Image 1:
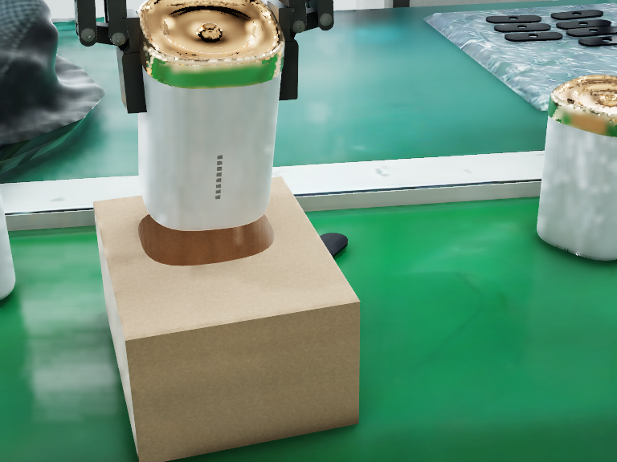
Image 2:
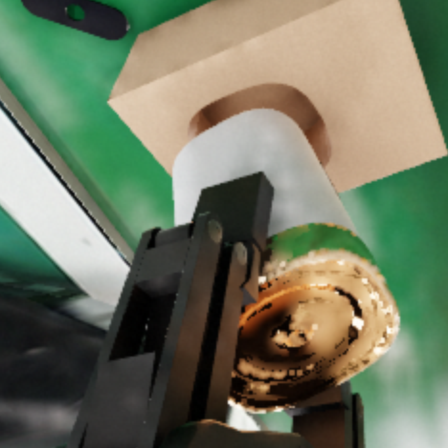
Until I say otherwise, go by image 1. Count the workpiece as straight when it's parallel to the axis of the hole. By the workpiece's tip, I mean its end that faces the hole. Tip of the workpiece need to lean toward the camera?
Yes

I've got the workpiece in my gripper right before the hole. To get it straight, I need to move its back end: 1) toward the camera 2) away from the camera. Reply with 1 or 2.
2

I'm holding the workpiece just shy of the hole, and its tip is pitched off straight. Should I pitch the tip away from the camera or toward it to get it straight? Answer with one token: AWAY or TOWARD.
TOWARD

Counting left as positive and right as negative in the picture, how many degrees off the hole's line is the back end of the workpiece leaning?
-5°

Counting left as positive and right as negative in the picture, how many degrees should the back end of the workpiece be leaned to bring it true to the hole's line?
5°

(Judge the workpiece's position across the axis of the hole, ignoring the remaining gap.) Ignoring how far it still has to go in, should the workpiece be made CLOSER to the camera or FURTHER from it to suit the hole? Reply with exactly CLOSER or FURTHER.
CLOSER
